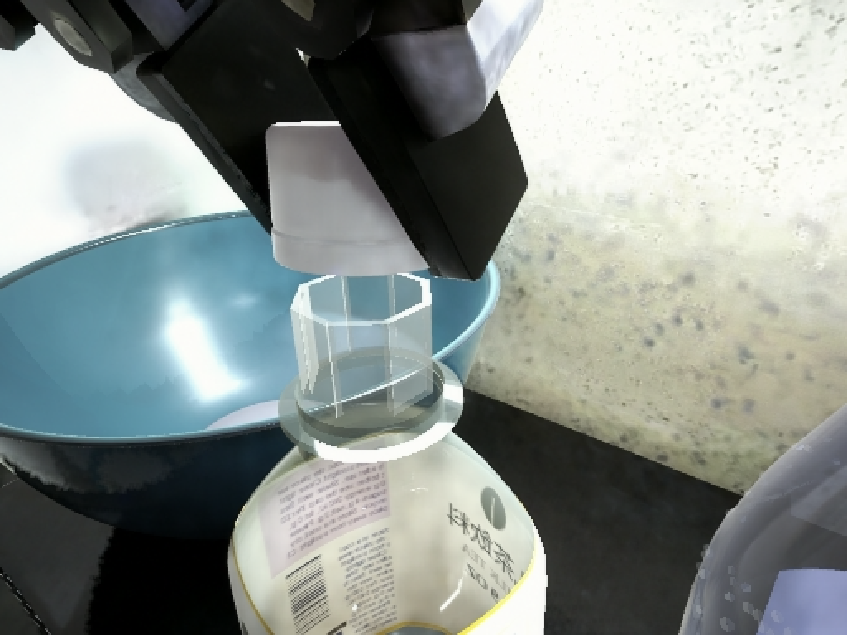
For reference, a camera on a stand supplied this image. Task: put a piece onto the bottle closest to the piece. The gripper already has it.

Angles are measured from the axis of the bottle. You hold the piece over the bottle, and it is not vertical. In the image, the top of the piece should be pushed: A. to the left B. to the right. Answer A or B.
A
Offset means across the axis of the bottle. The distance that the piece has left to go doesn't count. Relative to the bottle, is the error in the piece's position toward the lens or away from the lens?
Away from the lens
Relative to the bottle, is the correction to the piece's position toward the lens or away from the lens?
Toward the lens
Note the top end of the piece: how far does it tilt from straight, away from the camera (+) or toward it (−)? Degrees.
6°
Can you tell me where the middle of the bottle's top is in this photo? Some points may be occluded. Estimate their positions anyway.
[362, 293]
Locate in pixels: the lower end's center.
[366, 252]
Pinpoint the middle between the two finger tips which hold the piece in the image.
[398, 218]
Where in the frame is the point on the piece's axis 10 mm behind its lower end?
[364, 189]
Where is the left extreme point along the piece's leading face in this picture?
[274, 255]
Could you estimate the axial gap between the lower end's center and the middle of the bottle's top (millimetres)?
6.5 mm
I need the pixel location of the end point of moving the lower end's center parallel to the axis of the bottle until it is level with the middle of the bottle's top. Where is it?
[369, 289]
